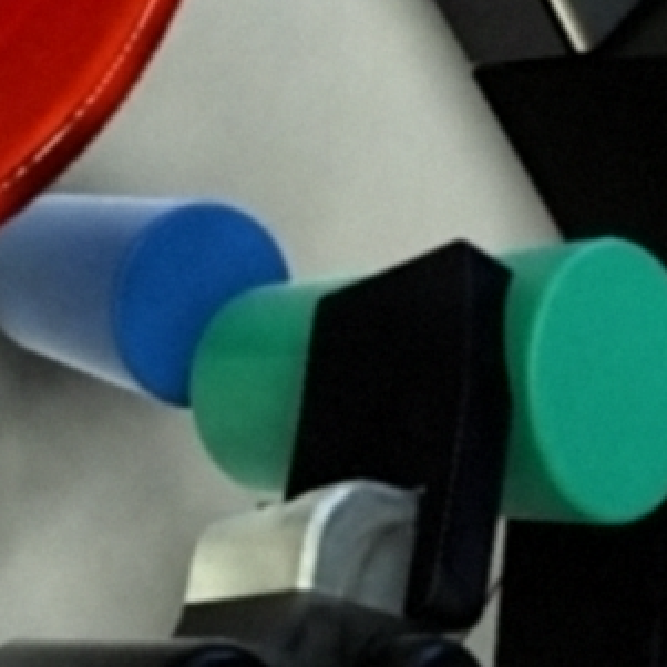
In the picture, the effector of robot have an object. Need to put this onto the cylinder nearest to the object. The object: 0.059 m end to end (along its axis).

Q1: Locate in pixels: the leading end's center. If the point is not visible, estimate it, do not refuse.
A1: (277, 390)
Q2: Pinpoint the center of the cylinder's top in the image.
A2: (208, 307)
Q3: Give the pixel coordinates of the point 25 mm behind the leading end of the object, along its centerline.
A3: (399, 389)
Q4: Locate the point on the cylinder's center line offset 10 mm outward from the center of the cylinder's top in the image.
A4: (244, 314)
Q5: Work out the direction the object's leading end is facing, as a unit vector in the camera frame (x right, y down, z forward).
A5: [-0.71, 0.13, 0.69]
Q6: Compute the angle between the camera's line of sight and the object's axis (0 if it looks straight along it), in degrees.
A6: 36
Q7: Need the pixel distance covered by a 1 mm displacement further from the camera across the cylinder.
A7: 6.1
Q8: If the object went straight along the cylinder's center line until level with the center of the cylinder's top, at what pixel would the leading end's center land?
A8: (242, 380)
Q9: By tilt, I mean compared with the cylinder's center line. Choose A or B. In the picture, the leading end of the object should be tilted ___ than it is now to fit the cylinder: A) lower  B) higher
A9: B
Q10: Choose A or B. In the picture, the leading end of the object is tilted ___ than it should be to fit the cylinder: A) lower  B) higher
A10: A
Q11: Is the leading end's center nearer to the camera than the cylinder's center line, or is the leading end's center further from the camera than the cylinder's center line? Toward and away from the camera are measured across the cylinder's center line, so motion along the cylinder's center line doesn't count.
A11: further
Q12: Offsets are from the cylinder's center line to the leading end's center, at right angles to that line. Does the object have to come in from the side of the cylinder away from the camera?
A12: Yes
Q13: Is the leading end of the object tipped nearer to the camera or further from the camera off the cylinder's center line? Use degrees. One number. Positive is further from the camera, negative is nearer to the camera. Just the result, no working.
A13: -1
